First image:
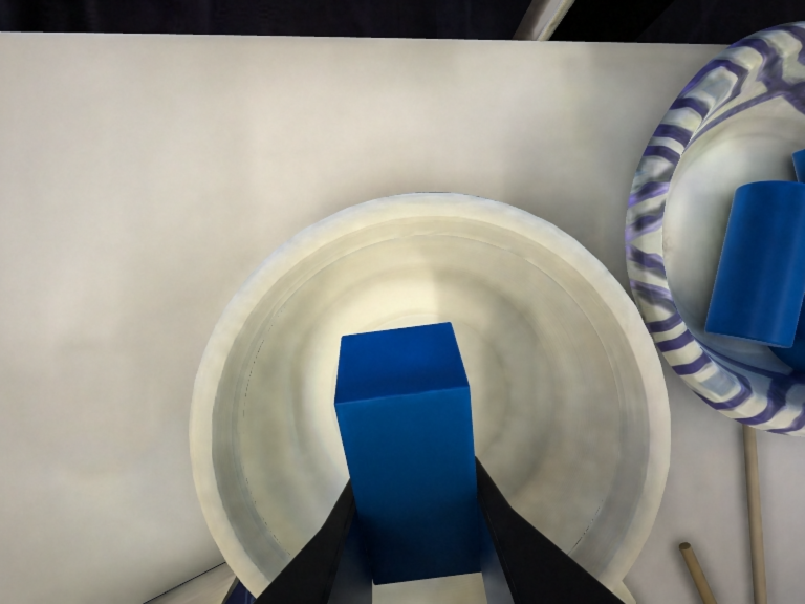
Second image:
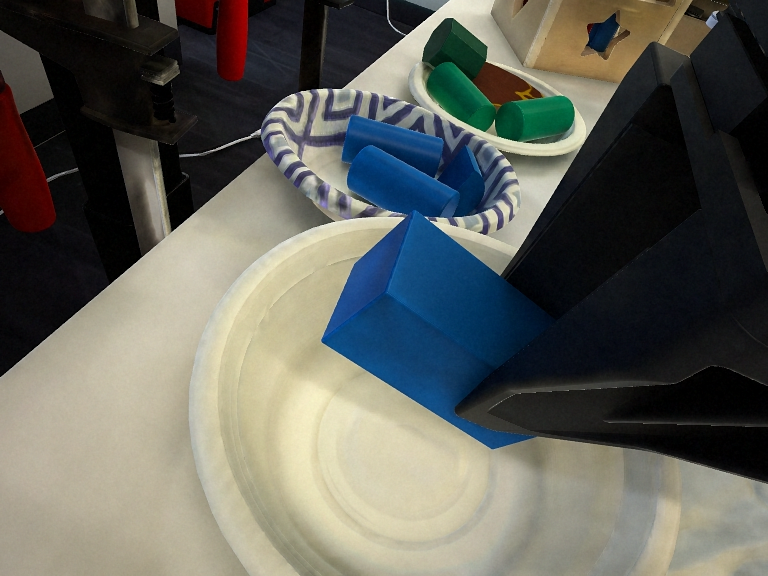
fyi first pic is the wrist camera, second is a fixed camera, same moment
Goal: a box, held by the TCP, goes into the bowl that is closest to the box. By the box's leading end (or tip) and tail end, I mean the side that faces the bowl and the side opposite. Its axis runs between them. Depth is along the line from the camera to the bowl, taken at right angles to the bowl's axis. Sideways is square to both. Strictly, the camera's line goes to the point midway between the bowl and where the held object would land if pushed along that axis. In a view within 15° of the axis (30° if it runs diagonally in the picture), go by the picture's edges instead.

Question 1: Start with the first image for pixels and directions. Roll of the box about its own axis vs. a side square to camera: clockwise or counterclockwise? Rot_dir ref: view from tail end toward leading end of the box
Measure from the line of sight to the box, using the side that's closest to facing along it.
counterclockwise
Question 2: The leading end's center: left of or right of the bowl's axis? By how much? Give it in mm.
left, 5.7 mm
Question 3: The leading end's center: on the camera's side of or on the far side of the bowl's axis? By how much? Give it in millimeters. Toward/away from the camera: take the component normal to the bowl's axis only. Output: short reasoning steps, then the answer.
The first image: leading end at (408, 418), bowl at (432, 438)
The second image: leading end at (422, 356), bowl at (447, 378)
Let g be the gap along the axis, d the offset away from the first image's camera, and s the offset to the right in the first image
s ≈ -5.7 mm
In the first image it looks -7.0 mm out along the axis: 0.31 g + 0.95 d + 0.05 s = -7.0
In the second image it looks 1.4 mm out along the axis: 0.58 g + 0.29 d + 0.76 s = 1.4
Solving: g = 16.0 mm, d = -12.3 mm
So: camera's side, 12.3 mm
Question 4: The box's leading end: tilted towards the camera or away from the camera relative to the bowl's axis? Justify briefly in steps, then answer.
If it were straight, the box would be seen about 15° from end-on
It's seen about 39° from end-on
Its tail end leans 39 - 15 = 24° away from the camera, so its leading end points towards the camera
So: towards
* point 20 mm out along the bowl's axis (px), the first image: (437, 460)
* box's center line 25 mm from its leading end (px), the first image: (415, 484)
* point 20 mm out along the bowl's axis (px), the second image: (468, 344)
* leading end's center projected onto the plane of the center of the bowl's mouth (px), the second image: (409, 383)
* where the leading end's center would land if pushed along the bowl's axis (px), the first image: (407, 405)
